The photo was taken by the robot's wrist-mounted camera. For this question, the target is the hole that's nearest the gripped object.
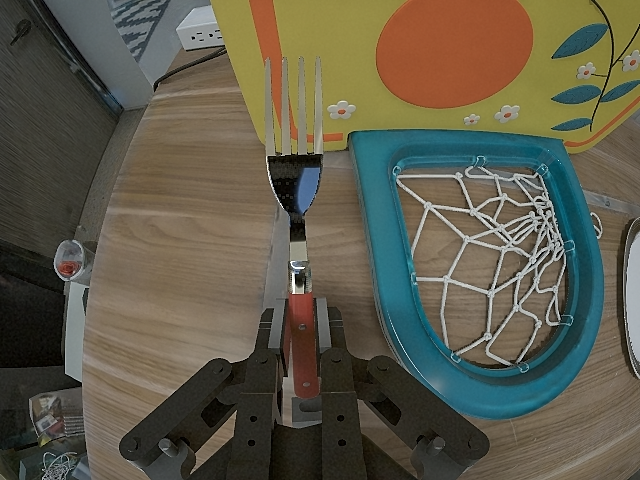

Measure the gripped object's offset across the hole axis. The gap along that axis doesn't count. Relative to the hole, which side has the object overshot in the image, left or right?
Left
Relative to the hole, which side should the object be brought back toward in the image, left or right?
Right
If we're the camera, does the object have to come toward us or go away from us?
toward us
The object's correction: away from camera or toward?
Toward the camera.
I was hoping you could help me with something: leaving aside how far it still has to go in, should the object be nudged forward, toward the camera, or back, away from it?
forward
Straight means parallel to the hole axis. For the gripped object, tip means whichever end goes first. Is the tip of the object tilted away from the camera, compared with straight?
Yes
